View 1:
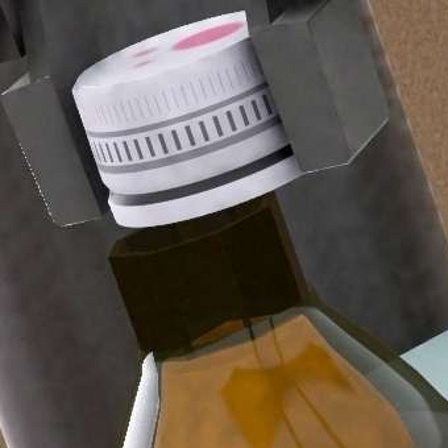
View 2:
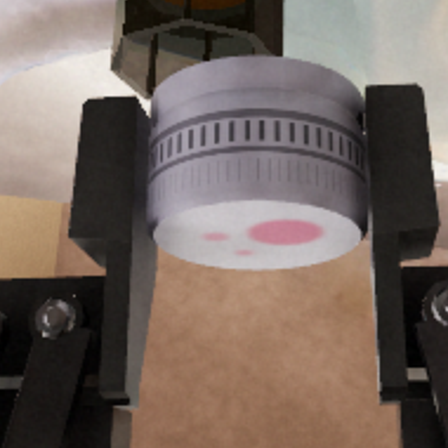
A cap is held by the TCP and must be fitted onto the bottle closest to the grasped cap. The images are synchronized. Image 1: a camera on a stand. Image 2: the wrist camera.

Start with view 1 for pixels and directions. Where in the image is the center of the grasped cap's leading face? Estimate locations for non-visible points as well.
(223, 182)
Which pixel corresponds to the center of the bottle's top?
(191, 224)
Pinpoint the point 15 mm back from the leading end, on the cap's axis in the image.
(185, 73)
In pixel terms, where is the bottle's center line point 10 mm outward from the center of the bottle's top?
(166, 152)
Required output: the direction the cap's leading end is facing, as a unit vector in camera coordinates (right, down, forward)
[0.31, 0.92, 0.23]
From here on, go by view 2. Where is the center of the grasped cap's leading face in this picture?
(257, 110)
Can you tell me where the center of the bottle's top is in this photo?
(196, 69)
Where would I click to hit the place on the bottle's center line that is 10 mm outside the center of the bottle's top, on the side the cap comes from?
(192, 134)
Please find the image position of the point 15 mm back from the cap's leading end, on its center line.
(257, 213)
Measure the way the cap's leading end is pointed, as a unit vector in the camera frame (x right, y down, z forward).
[0.00, -0.91, 0.40]
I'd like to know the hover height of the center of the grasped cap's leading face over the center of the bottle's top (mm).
5 mm
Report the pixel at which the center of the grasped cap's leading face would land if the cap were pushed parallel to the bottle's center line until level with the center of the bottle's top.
(257, 78)
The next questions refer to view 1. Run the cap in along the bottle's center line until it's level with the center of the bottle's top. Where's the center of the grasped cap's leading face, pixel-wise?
(236, 218)
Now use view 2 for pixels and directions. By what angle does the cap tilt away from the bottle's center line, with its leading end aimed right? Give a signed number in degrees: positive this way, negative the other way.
-1.2
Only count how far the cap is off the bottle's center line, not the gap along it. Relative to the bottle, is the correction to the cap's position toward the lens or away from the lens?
Toward the lens
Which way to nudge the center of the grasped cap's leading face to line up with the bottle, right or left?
left
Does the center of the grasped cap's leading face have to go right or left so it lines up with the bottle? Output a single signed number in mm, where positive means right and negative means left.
-8
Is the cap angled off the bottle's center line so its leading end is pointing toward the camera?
yes
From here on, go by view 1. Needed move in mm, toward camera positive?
-7 mm
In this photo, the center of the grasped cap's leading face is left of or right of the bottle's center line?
right
